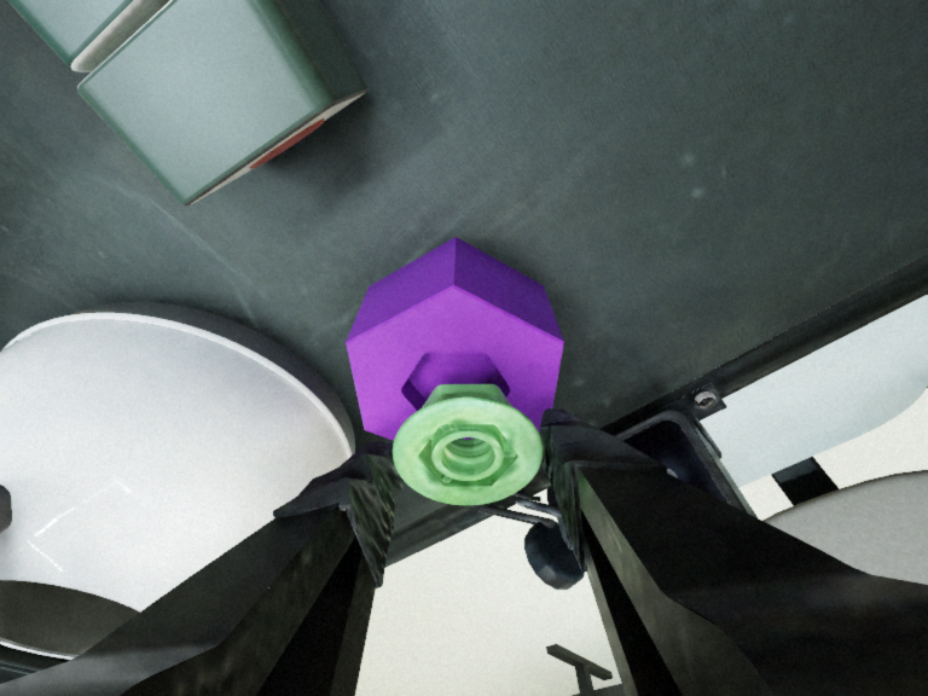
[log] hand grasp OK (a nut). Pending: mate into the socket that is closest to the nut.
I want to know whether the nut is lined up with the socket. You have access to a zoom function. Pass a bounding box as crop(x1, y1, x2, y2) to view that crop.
crop(350, 280, 600, 530)
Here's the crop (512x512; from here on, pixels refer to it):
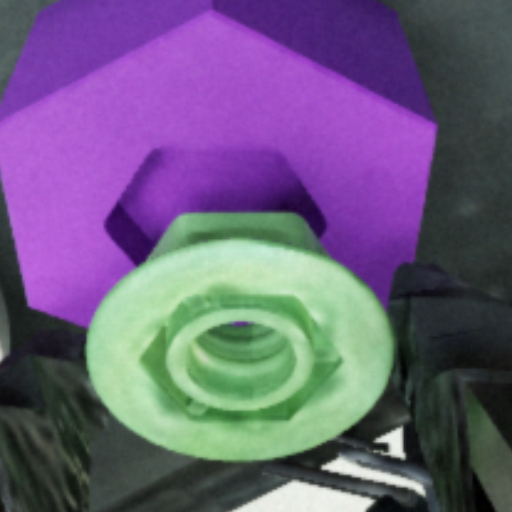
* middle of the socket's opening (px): [215, 226]
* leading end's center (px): [238, 286]
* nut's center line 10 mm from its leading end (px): [240, 346]
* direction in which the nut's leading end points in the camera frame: [-0.01, -0.53, 0.85]
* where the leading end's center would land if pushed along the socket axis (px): [238, 230]
